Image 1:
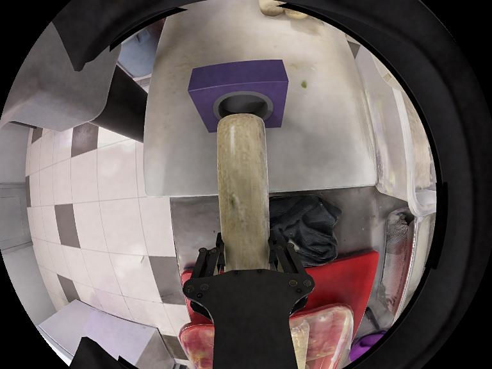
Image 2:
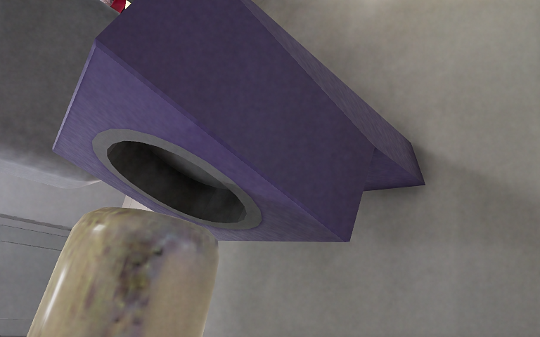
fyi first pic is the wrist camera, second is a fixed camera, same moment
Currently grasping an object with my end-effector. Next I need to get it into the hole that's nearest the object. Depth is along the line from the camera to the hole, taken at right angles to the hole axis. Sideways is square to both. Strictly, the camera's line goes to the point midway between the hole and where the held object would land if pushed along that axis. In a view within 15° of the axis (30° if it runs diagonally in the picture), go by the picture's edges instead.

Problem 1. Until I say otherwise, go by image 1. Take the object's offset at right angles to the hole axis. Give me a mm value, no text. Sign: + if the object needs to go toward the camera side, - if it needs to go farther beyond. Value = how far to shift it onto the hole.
0.6
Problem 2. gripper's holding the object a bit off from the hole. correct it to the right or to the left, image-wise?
to the right
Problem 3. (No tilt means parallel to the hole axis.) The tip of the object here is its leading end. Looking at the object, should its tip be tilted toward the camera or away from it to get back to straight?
away
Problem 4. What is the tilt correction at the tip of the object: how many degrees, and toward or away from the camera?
15.1° away from the camera
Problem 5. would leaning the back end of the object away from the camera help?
no
